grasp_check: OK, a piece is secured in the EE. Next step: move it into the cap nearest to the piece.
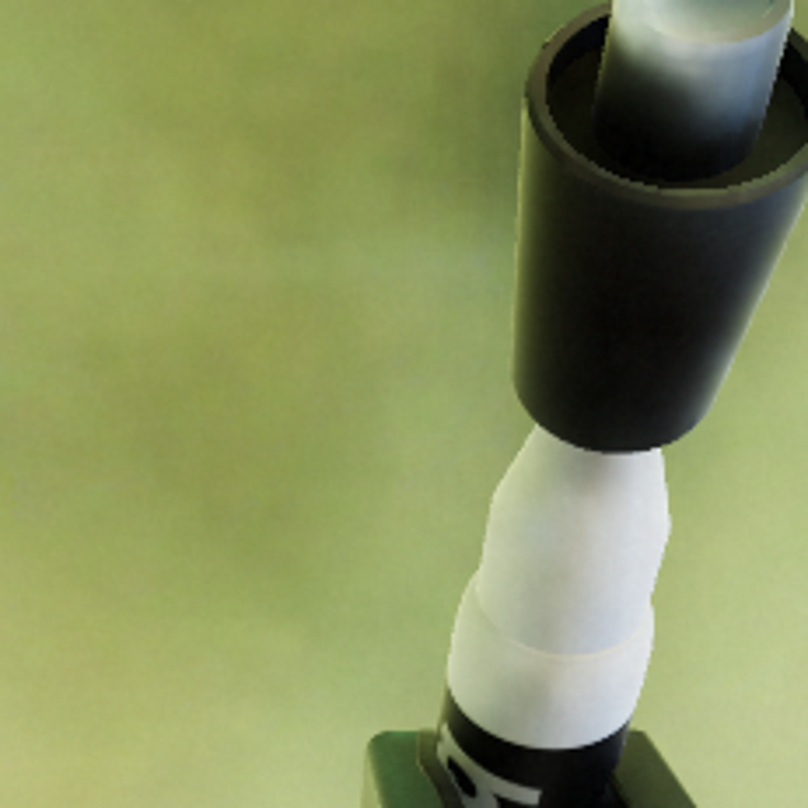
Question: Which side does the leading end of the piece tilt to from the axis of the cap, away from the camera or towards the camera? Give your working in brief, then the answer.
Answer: Leading end at (604, 410)
30 mm back along its center line: (539, 689)
If it were straight, that would be at (547, 642)
The difference has a component of 50.8 px towards the camera
At about 9.07 px/mm, that's 50.8 / 9.07 = 5.6 mm
Its rear end leans asin(5.6 / 30) = 11° that way, so its leading end points away from the camera
Final answer: away

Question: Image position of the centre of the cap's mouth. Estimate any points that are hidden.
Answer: (613, 373)

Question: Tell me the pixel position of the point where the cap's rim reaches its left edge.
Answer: (515, 355)

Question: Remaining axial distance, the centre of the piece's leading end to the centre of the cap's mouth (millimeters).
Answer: 3.7 mm

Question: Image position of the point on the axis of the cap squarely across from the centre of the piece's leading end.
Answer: (604, 409)

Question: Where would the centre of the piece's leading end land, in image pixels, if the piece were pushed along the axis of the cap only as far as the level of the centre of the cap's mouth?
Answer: (612, 375)
